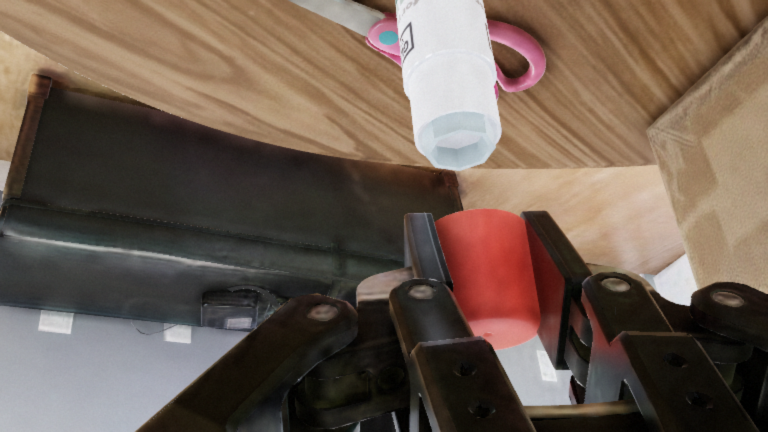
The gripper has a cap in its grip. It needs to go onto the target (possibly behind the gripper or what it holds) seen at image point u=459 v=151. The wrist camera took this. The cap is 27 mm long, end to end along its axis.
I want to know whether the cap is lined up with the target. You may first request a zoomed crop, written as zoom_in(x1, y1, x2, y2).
zoom_in(290, 40, 660, 410)
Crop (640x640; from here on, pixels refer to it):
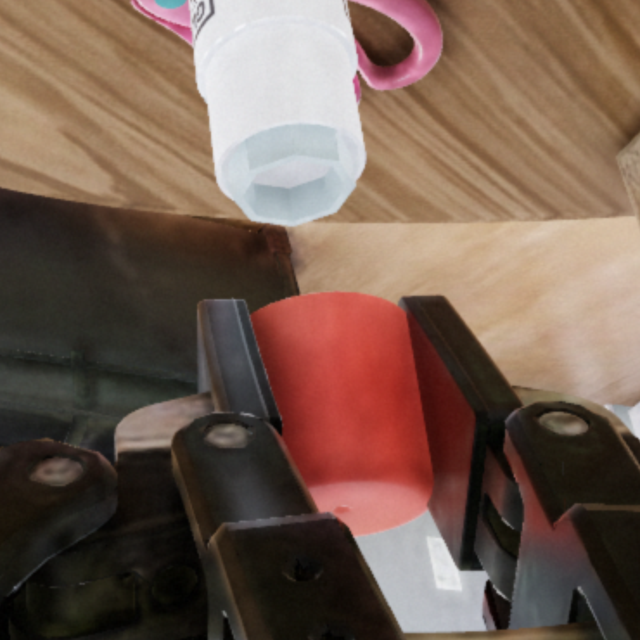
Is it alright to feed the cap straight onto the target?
Yes. It's lined up and straight, so push it straight on.
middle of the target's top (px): (293, 192)
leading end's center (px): (319, 336)
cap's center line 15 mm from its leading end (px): (331, 432)
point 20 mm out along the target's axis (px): (309, 304)
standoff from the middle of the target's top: 24.4 mm
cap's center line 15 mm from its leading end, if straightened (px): (332, 431)
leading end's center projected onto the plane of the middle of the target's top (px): (299, 198)
